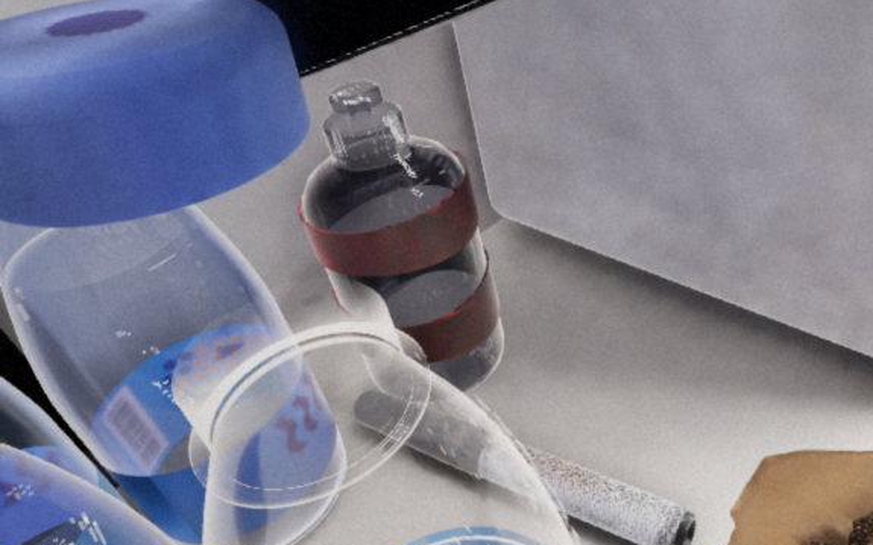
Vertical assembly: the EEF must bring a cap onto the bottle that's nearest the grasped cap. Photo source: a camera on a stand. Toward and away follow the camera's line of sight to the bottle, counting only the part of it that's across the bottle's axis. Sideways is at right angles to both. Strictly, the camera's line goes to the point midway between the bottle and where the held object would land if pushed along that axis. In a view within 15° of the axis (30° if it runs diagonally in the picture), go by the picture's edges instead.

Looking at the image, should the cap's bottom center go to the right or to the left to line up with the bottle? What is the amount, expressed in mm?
right, 2.4 mm

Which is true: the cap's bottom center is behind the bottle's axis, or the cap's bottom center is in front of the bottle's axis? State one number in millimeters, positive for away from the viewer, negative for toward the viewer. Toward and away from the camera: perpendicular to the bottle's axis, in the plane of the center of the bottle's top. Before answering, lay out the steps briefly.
Bottom at (156,149), bottle at (312,399)
Gap along the axis ≈ 38.5 mm
Pushed straight on, it lands at (289,395)
Its miss has a component of 14.0 px away from the viewer
Scale that way ≈ 4.63 px/mm
Offset = 14.0 / 4.63 = 3.0 mm
Answer: 3.0

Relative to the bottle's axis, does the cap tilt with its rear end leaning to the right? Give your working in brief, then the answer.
Bottom at (156,149)
10 mm back along its center line: (115,56)
If it were straight, that would be at (106,57)
The difference has a component of 7.8 px to the right
At about 11.71 px/mm, that's 7.8 / 11.71 = 0.7 mm
Its rear end leans asin(0.7 / 10) = 4° that way, so its bottom points to the left
Answer: yes
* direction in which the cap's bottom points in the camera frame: [0.03, 0.81, 0.59]
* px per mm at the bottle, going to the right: 7.9
